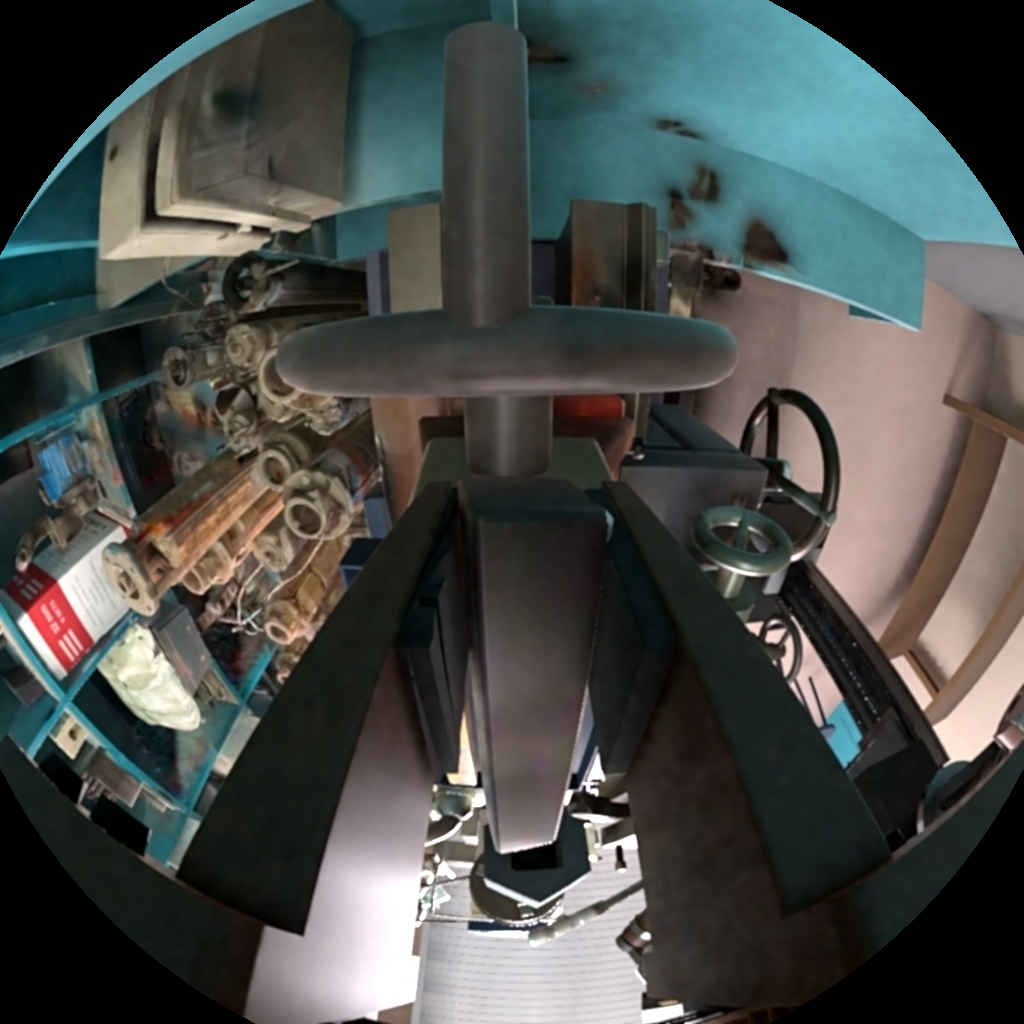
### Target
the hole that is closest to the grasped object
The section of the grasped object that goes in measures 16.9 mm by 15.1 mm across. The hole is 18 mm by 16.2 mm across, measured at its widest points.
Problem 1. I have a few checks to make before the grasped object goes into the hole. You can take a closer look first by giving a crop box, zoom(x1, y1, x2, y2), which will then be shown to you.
zoom(440, 710, 640, 910)
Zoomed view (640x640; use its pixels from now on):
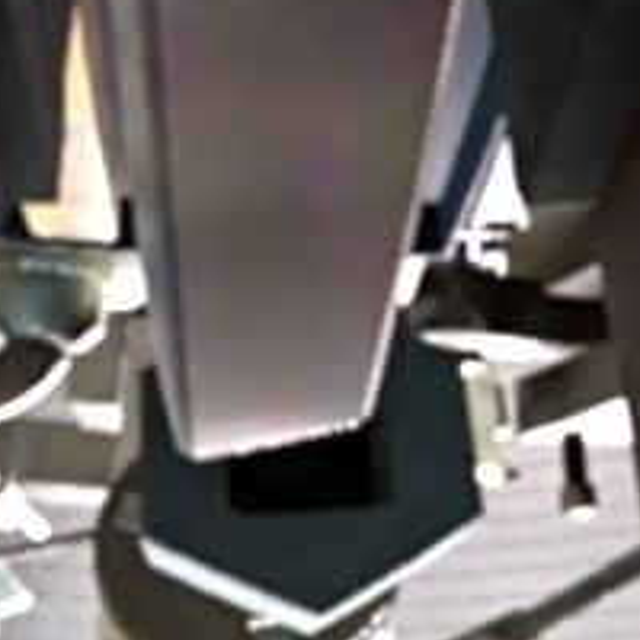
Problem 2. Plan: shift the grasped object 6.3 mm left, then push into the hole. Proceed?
Not yet. That move goes the wrong way. Swing the grasped object's tail end 7° down in the image, pivoting on its leading end. Roll it 11° clockwise, as seen from its tail end. Move the grasped object 6.3 mm right. Then slide it straight in.
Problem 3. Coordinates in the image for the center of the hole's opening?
(308,446)
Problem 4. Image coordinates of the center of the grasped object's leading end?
(257,375)
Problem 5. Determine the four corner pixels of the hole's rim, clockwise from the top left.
(223,387), (383,377), (397,504), (228,515)
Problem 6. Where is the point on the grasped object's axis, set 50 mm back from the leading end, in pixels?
(274,65)
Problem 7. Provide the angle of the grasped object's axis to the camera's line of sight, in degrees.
23°
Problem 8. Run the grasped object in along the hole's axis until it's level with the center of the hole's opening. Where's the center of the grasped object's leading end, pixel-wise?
(251,447)
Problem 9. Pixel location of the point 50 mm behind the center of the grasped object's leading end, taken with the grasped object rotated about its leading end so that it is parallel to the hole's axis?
(274,153)
